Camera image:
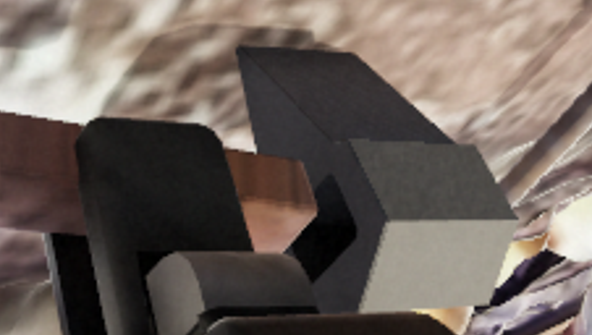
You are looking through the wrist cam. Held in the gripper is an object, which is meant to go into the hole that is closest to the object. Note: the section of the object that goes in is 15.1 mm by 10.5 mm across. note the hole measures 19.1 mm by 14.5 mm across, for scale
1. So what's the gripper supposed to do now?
Tilt the object's tail end 6° toward the bottom of the picture and 4° to the near side, pivoting on its leading end. Roll it 3° counterclockwise, as seen from its tail end. Shift the object 3.4 mm toward the bottom of the picture and 21.3 mm to the far side. Then guide it straight in.
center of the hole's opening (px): [319, 230]
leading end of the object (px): [293, 210]
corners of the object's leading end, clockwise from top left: [309, 160], [325, 212], [278, 260], [265, 209]
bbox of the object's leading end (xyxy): [265, 160, 325, 260]
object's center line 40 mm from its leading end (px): [60, 183]
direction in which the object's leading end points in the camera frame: [0.87, 0.11, 0.47]
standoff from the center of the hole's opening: 22.8 mm
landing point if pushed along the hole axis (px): [397, 210]
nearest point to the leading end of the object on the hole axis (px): [221, 231]
